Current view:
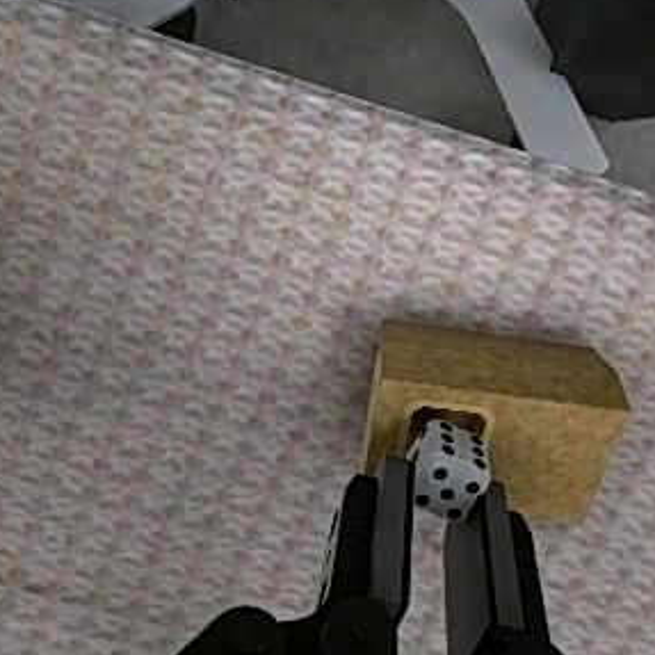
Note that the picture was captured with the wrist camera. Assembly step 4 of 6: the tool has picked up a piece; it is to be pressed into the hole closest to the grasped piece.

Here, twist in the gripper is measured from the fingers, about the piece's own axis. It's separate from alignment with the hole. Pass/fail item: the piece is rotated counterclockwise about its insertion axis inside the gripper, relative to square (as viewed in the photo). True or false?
False
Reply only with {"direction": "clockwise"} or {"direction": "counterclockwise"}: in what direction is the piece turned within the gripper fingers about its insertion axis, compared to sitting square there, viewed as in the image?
{"direction": "clockwise"}
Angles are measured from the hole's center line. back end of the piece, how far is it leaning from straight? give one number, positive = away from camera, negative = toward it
-8°
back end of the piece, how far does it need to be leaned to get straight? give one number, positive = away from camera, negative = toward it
+8°
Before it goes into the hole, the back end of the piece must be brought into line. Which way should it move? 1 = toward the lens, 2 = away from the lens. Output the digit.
2
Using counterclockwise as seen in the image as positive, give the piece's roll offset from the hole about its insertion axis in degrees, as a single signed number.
-19
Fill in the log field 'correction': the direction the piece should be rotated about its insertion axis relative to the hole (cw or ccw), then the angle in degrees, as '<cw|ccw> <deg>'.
ccw 19
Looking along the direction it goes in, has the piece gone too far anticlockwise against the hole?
No
